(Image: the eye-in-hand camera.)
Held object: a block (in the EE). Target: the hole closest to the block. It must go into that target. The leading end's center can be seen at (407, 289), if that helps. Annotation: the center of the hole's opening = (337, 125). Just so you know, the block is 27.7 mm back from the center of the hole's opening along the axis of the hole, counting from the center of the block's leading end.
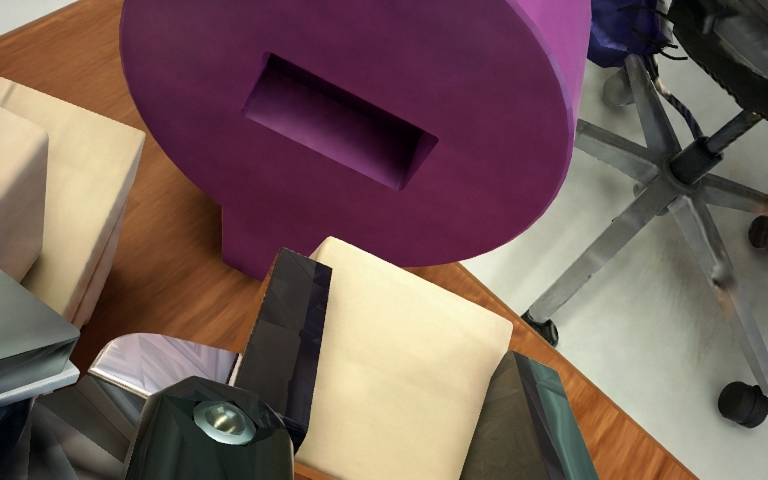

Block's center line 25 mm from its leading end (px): (347, 453)
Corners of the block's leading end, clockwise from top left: (328, 232), (517, 321), (473, 338), (304, 259)
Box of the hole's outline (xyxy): [239, 49, 440, 192]
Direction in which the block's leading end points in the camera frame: [0.33, -0.86, 0.38]
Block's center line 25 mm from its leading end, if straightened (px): (362, 445)
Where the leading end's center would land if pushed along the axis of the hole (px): (445, 157)

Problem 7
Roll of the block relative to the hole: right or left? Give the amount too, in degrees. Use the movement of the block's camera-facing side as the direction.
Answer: Right, 1°

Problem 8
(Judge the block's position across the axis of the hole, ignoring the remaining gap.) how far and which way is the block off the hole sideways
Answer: 18.8 mm right

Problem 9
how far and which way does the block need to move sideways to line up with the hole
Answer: 18.8 mm left

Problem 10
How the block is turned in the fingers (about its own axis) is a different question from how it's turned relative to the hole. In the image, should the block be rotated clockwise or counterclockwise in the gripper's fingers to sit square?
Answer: counterclockwise

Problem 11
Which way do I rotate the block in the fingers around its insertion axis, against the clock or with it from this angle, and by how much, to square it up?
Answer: Against the clock, 2°

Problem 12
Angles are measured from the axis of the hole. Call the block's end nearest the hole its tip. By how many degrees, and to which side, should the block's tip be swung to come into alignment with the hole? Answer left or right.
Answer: 2 degrees, left

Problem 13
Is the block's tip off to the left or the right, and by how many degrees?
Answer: The right, 2°

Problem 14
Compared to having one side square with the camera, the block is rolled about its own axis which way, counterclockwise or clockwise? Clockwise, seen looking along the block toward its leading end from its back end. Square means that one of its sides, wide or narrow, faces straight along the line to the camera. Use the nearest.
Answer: Clockwise

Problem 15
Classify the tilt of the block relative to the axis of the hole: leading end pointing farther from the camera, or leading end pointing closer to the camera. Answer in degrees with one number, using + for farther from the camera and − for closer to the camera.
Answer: -15

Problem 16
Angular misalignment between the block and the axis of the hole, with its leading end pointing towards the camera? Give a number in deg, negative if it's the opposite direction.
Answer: 15
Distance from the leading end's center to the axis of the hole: 18.9 mm
